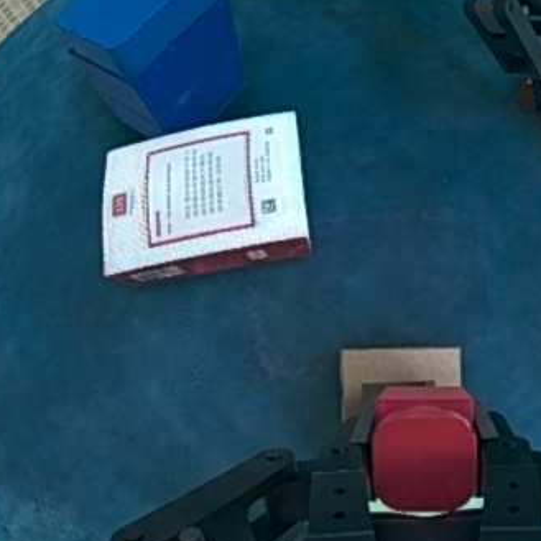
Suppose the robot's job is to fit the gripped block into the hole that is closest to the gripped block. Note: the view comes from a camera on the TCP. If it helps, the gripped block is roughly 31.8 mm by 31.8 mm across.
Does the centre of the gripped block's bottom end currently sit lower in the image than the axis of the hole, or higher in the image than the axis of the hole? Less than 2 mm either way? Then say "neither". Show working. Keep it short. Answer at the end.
Leading end at [424, 424], hole at [399, 418]
Gap along the axis ≈ 11.0 mm
Pushed straight in, it lands at [418, 419]
Its miss has a component of 1.8 px toward the bottom of the picture
Scale that way ≈ 2.2 px/mm
Offset = 1.8 / 2.2 = 0.8 mm
So: neither

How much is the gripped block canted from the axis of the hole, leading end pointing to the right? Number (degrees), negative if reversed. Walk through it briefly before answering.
Leading end at [424, 424]
50 mm back along its center line: [424, 457]
If it were straight, that would be at [461, 454]
The difference has a component of 36.1 px to the left
At about 3.27 px/mm, that's 36.1 / 3.27 = 11.0 mm
Its back end leans asin(11.0 / 50) = 13° that way, so its leading end points to the right
So: +13

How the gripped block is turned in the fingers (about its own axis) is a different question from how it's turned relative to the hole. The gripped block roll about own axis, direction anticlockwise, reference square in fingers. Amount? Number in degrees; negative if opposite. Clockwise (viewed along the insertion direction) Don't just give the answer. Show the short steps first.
Across its leading end, its midline runs from [386, 423] to [462, 423]
Square in the fingers, that would run from [386, 425] to [462, 422]
So it's rolled about 2° clockwise
So: -2

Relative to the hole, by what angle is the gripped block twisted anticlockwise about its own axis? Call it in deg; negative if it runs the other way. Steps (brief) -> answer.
Across its leading end, its midline runs from [386, 423] to [462, 423]
Matched to the hole, that would run from [386, 424] to [462, 422]
So it's rolled about 1° clockwise
So: -1

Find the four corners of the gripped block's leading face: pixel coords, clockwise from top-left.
[385, 386], [462, 386], [461, 459], [386, 459]

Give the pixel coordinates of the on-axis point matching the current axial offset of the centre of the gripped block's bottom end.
[404, 422]
